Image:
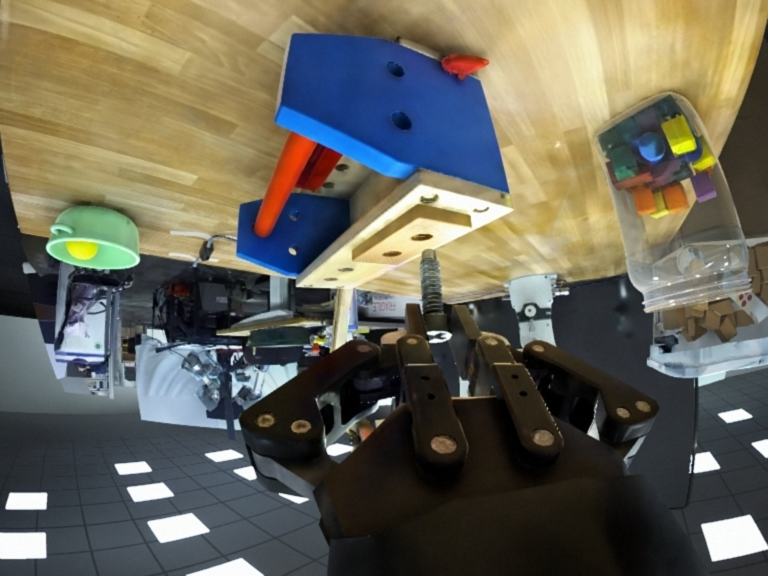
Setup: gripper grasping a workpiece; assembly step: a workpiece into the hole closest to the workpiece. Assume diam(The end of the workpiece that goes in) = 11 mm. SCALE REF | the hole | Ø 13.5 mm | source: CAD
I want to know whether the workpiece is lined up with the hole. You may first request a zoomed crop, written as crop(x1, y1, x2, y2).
crop(380, 190, 500, 310)
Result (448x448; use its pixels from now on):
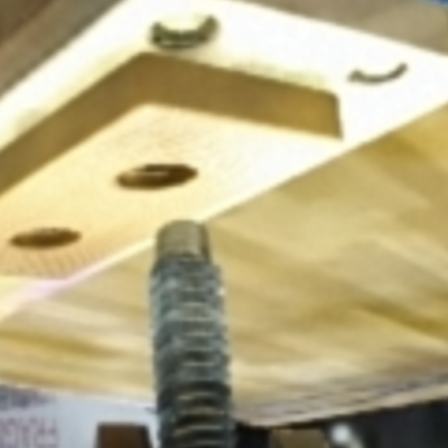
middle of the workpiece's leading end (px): (181, 231)
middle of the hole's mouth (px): (157, 177)
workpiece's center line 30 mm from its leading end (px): (194, 410)
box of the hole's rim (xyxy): [116, 163, 198, 191]
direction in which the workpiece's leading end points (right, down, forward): [0.00, -0.90, 0.44]
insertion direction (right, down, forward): [-0.06, -0.98, 0.19]
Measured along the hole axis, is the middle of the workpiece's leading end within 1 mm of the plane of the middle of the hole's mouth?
no
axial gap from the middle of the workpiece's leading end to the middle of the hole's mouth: 12.5 mm
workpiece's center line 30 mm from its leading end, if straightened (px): (199, 424)
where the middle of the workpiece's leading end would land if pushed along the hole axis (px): (173, 155)
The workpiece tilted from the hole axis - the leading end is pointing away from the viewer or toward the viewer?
away
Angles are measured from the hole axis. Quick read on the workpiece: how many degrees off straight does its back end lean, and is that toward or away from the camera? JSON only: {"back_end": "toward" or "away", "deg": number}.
{"back_end": "toward", "deg": 15.6}
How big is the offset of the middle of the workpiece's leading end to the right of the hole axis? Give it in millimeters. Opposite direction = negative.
2.9
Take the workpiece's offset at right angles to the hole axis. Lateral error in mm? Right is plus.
2.9 mm
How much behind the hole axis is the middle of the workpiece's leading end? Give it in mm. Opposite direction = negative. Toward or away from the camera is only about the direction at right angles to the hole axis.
-9.9
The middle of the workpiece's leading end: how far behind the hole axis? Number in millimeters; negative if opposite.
-9.9
